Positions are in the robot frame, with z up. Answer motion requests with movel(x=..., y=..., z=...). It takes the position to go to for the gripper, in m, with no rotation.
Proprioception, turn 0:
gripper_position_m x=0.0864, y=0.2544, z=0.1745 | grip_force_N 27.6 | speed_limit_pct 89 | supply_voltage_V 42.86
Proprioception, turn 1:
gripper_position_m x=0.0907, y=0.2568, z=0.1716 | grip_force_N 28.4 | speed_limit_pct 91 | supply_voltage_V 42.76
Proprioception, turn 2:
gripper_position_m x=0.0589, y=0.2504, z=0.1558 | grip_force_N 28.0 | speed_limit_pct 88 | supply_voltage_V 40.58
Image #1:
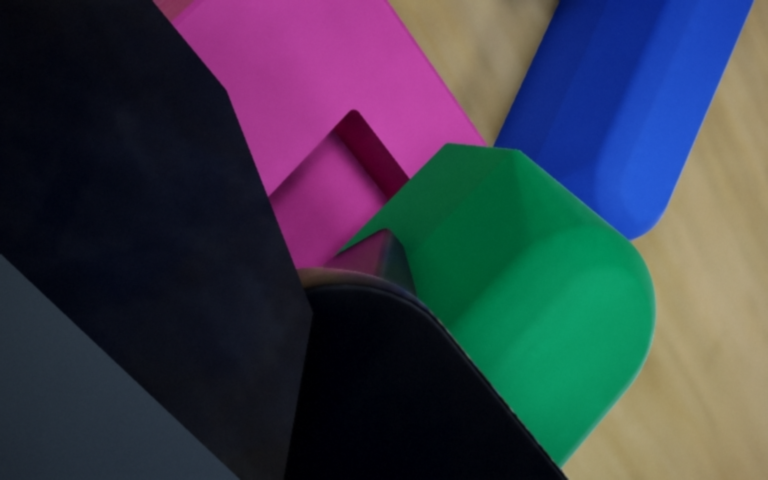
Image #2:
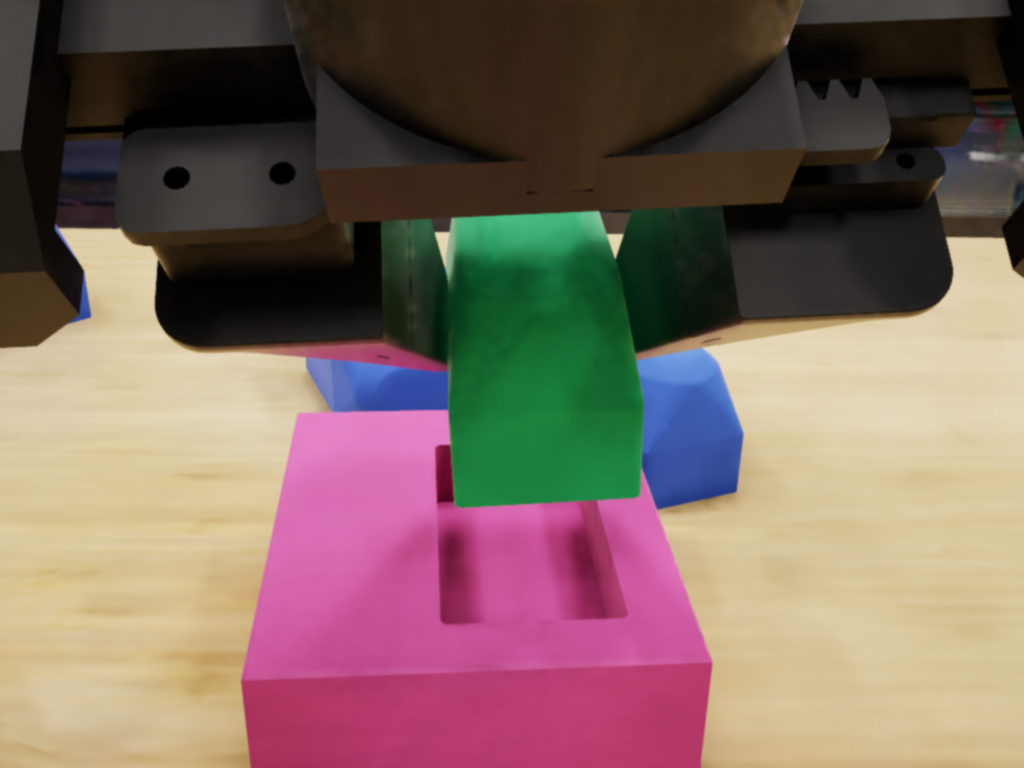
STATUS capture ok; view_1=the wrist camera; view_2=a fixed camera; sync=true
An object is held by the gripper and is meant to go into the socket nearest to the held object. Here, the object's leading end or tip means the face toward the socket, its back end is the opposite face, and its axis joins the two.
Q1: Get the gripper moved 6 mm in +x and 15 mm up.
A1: movel(x=0.0649, y=0.2504, z=0.1708)
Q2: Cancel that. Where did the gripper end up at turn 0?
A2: x=0.0864, y=0.2544, z=0.1745
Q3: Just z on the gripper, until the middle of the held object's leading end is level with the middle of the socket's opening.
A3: movel(x=0.0589, y=0.2504, z=0.1277)
